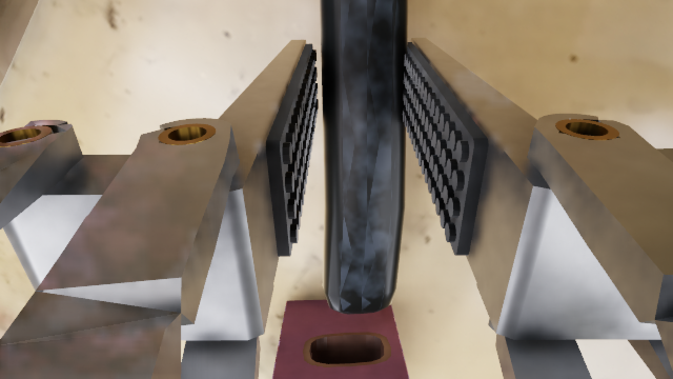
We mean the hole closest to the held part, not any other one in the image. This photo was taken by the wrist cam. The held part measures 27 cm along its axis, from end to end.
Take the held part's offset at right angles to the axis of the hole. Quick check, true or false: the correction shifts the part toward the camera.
True
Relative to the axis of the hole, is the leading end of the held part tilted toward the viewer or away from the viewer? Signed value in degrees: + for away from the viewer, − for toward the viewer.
5
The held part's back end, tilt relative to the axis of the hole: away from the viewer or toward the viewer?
toward
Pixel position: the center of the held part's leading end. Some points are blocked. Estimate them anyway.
(358, 306)
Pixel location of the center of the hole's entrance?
(346, 348)
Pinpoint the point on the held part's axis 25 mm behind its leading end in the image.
(359, 246)
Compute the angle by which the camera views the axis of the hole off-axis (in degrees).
51
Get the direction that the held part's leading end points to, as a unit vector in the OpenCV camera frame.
[0.01, 0.93, 0.38]
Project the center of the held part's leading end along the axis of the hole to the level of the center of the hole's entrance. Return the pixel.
(359, 343)
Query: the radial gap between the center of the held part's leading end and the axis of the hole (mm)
5.5
